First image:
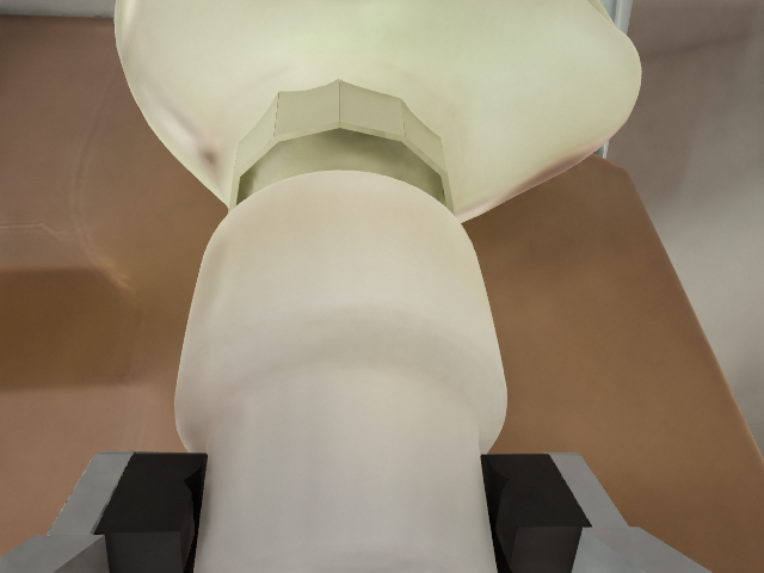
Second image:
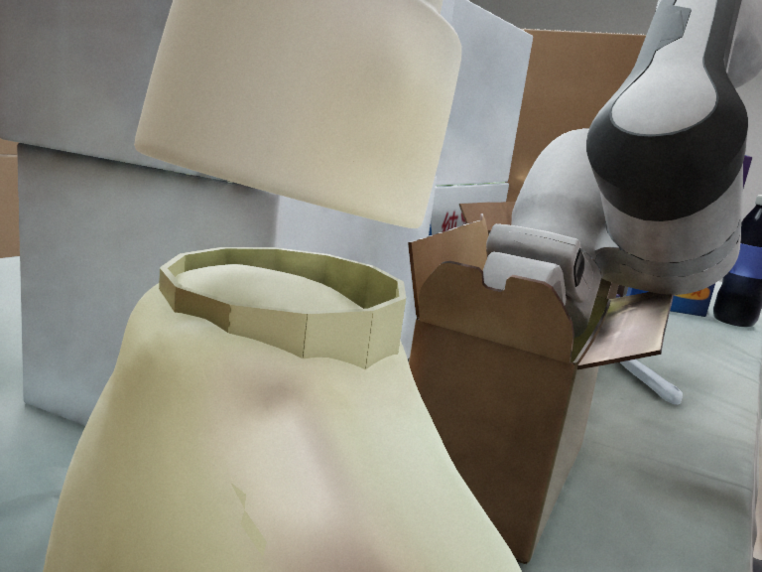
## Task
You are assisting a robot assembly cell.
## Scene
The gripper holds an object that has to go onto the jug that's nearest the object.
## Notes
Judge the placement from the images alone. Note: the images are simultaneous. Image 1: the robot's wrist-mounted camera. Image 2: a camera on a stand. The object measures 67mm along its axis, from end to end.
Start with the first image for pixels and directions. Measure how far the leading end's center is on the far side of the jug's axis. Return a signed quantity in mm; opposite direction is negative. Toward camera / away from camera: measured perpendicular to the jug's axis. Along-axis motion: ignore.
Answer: 3
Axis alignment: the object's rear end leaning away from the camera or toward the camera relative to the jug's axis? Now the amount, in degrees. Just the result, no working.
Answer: toward, 11.2°
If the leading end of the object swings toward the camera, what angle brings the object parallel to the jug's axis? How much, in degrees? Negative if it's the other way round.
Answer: 11.2
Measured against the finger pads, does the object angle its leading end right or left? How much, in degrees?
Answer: right, 0.2°
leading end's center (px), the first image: x=342, y=287
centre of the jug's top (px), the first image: x=342, y=218
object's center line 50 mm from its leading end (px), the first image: x=345, y=508
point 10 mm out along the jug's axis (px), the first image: x=342, y=250
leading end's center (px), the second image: x=282, y=192
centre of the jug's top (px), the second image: x=288, y=275
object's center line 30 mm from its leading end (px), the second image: x=320, y=43
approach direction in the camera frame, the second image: [-0.13, 0.96, 0.25]
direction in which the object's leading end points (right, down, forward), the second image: [-0.27, 0.96, 0.12]
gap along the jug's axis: 18 mm
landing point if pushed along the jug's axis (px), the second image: x=274, y=276
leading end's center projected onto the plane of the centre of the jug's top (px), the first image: x=342, y=228
